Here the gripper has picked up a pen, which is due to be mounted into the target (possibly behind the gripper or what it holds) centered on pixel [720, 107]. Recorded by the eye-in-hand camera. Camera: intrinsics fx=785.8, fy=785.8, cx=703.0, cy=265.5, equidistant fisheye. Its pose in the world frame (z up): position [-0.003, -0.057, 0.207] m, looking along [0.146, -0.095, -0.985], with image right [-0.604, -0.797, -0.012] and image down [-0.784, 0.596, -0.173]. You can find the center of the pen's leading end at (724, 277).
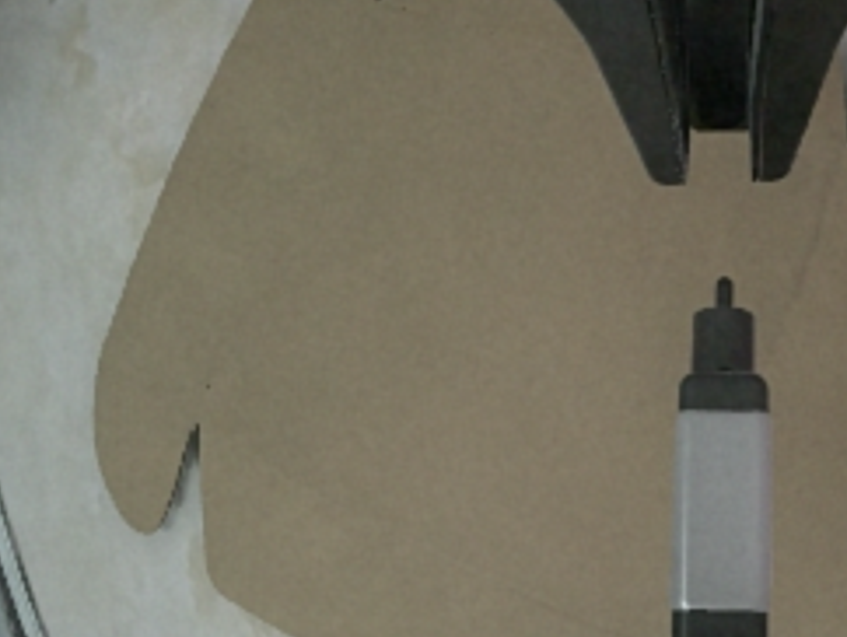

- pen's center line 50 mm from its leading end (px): (719, 613)
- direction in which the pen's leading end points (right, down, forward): [0.02, -0.90, 0.44]
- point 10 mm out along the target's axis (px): (720, 157)
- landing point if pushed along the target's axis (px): (725, 132)
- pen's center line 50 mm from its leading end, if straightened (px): (720, 612)
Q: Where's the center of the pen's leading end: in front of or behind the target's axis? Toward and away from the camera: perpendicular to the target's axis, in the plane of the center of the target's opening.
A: behind
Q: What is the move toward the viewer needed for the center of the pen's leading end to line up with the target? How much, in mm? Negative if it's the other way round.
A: 6.9
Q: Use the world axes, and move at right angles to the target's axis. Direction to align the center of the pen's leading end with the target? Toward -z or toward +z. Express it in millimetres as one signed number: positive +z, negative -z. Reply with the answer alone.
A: 6.6
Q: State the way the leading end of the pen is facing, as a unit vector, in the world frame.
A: [0.76, -0.60, -0.27]
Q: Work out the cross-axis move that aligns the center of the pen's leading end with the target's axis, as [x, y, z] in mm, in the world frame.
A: [2.1, -0.5, 6.6]
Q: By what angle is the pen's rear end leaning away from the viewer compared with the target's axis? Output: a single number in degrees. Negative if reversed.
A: 1
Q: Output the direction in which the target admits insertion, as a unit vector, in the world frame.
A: [0.75, -0.59, -0.29]
